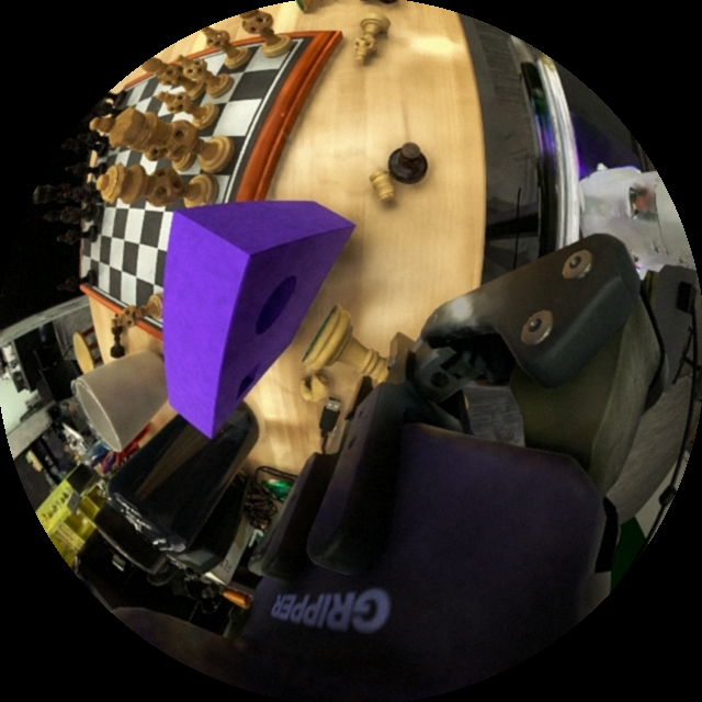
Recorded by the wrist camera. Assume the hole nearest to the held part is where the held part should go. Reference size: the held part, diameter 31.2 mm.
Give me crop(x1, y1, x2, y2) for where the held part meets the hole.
crop(210, 230, 430, 450)
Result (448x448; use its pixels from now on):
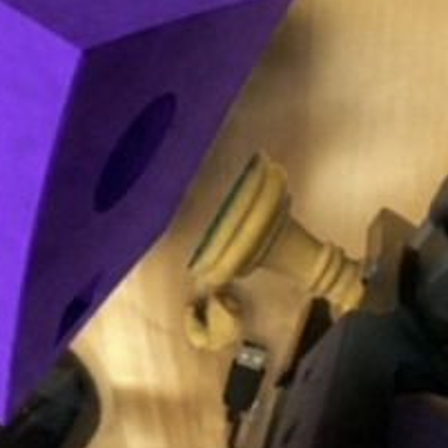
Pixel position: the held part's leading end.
[221, 209]
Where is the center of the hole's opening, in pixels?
[136, 153]
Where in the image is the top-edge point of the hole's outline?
[176, 94]
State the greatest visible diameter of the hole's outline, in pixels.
143 px
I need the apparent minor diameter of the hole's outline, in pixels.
38 px
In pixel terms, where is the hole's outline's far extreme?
[149, 162]
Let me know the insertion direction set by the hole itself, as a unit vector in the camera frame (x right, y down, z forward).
[-0.83, -0.55, -0.09]
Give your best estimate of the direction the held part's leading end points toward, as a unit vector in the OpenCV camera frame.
[-0.85, -0.50, -0.17]
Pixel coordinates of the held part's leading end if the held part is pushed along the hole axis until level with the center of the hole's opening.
[136, 153]
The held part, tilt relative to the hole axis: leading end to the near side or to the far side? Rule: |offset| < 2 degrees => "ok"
Near side
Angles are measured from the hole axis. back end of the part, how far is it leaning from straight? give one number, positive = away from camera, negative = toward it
+5°
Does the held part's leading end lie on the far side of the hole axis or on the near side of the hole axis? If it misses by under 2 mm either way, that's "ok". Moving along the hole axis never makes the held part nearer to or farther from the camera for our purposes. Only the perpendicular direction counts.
ok
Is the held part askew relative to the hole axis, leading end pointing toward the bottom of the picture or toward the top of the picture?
Down
